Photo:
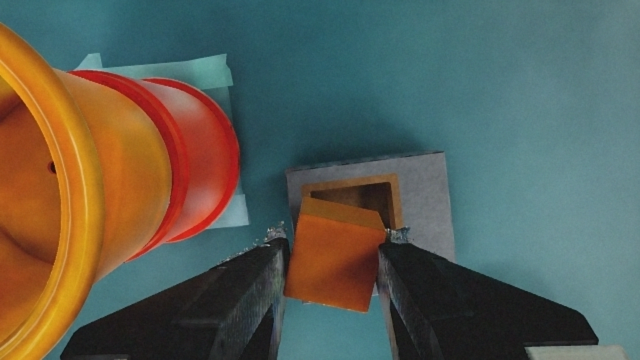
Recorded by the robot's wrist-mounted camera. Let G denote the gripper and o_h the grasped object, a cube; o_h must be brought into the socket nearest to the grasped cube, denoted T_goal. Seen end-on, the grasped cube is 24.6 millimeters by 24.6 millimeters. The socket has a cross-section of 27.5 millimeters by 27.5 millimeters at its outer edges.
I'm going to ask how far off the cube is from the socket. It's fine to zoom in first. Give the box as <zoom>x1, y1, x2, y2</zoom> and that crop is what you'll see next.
<zoom>240, 100, 500, 360</zoom>
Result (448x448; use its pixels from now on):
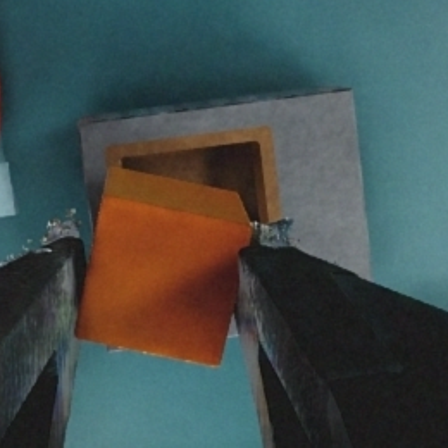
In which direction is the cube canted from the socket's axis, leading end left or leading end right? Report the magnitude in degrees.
1° right
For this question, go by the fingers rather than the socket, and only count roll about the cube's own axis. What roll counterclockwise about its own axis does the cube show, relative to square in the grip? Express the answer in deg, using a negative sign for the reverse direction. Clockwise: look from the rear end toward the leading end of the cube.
-15
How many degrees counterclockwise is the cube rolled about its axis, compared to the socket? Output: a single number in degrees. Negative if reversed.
-19
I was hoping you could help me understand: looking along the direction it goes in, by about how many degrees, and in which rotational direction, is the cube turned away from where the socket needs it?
19° clockwise
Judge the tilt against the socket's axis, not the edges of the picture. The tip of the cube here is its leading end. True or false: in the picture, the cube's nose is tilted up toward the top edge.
True
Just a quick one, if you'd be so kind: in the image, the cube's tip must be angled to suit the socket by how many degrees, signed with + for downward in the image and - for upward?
+5°
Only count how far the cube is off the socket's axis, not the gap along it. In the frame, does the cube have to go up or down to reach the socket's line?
It has to go up in the frame.
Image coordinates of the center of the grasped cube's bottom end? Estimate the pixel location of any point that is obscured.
(160, 241)
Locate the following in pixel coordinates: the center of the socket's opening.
(197, 218)
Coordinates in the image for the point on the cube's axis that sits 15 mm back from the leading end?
(161, 265)
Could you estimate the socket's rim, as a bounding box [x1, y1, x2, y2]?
[118, 140, 275, 296]
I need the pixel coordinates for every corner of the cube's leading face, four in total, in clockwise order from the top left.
(108, 164), (238, 191), (209, 315), (82, 289)
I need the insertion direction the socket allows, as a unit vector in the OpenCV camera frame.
[-0.01, -0.07, 1.00]
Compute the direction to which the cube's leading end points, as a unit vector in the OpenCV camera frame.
[0.01, -0.16, 0.99]
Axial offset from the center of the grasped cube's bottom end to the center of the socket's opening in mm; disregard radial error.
Hard to tell when looking along the axis: about 2 to 21 mm. A side view would settle it.
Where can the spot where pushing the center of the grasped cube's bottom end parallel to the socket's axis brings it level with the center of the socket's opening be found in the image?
(158, 233)
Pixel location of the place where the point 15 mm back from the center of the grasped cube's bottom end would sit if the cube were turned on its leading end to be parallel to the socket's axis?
(162, 257)
